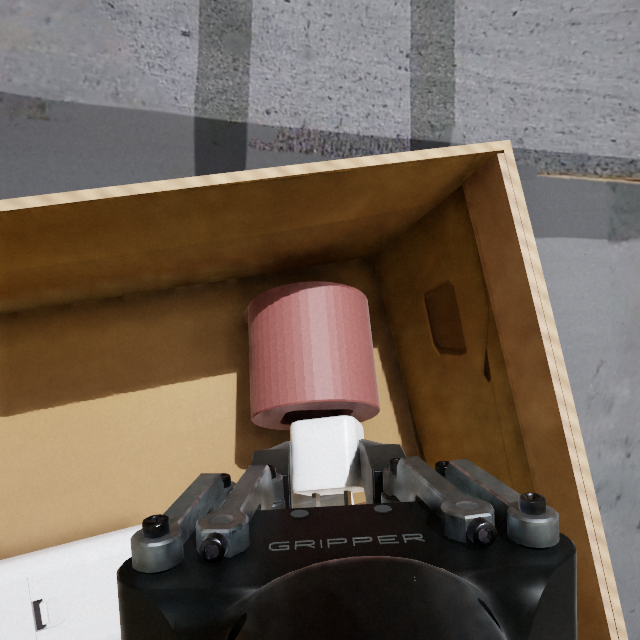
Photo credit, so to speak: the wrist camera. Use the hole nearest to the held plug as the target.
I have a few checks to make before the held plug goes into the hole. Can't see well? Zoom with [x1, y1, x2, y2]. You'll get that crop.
[260, 390, 420, 550]
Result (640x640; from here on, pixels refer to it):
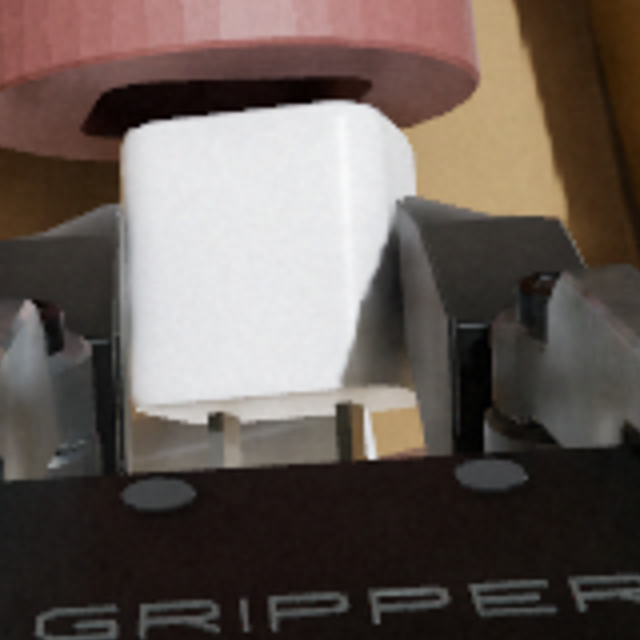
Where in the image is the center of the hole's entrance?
(223, 108)
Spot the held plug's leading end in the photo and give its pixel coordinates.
(267, 128)
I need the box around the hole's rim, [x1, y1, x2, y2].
[73, 75, 386, 140]
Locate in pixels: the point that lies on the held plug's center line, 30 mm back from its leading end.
(287, 435)
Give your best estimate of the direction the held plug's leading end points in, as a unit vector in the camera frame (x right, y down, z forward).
[-0.06, -0.93, 0.37]
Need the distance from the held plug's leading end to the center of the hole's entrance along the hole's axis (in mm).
3.8 mm
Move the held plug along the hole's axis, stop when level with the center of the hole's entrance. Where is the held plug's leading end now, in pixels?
(264, 92)
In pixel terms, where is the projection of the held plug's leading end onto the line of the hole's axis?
(226, 144)
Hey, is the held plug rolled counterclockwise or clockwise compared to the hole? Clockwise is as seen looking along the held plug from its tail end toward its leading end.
Counterclockwise
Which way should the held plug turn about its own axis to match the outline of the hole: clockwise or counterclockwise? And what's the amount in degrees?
Clockwise, 27°
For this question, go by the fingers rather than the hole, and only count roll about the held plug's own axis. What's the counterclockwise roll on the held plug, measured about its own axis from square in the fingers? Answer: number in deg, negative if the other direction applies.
17
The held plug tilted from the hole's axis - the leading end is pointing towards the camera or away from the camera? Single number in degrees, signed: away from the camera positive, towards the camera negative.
-1
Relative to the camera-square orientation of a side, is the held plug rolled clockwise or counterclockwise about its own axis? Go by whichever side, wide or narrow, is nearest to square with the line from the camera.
Counterclockwise
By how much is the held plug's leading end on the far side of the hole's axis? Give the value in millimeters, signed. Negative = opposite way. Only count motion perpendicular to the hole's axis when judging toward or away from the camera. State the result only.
-6.3
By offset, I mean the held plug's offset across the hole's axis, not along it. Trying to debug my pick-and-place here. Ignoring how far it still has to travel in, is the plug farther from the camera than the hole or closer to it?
Closer
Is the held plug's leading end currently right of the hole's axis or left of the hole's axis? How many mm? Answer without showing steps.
Right, 4.4 mm
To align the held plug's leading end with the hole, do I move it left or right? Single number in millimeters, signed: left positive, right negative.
4.4
